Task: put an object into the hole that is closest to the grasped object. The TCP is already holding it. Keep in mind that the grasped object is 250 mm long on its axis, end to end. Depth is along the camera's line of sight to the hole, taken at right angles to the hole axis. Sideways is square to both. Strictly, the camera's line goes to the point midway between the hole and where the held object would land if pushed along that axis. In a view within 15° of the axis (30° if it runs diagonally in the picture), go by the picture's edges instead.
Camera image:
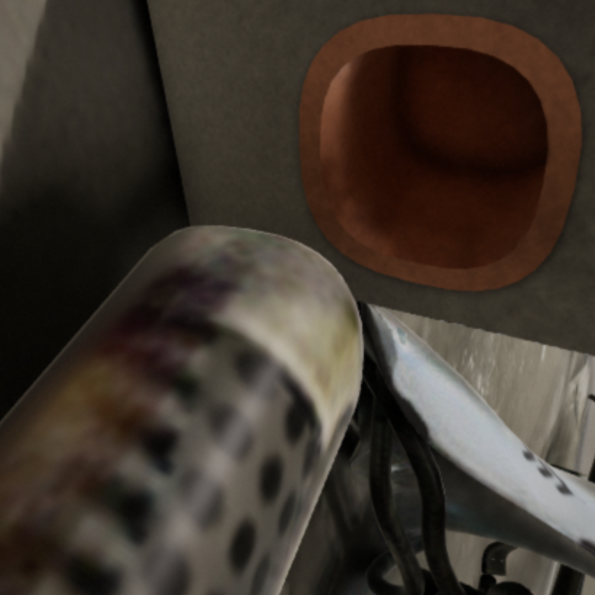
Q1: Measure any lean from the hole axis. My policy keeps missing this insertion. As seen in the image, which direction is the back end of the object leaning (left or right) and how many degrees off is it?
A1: Right, 6 degrees

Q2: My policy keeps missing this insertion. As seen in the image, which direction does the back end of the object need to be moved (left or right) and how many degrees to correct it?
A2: Left, 6 degrees

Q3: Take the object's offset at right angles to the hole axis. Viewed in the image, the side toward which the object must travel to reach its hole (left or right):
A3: Right

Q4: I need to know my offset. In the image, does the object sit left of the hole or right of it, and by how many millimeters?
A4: Left of it, 4.3 mm

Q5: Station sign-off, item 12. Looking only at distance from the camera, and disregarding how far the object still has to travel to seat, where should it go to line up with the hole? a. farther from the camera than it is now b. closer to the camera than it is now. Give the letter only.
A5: b
